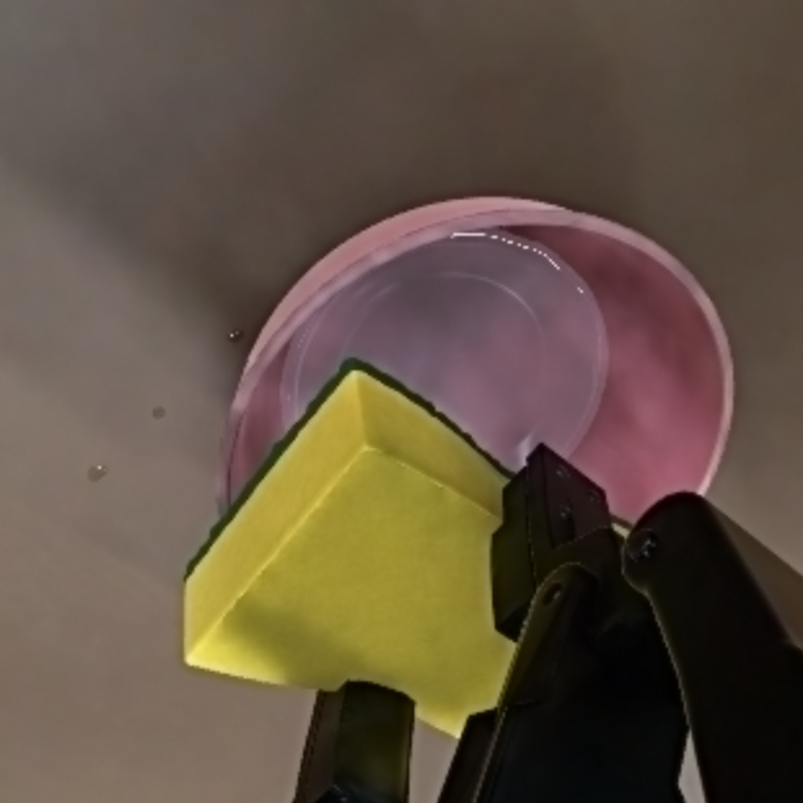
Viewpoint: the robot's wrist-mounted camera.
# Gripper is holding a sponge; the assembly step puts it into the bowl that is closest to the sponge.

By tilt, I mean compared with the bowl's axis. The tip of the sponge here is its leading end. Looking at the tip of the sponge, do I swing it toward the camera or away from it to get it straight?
Away
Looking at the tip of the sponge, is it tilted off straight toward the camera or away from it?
Toward
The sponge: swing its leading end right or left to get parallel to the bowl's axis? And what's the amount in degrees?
2.9° left
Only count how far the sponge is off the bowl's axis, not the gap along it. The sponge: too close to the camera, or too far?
Too far
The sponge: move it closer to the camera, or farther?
Closer
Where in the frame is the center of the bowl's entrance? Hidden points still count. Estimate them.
(489, 478)
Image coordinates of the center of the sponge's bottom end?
(433, 544)
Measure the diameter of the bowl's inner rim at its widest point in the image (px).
515
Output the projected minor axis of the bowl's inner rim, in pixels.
397
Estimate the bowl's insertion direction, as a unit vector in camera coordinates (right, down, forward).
[-0.24, -0.64, 0.73]
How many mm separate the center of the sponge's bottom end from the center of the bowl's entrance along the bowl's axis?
11.0 mm
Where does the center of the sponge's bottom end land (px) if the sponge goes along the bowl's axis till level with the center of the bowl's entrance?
(423, 517)
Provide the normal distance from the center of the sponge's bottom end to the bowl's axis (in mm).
19.9
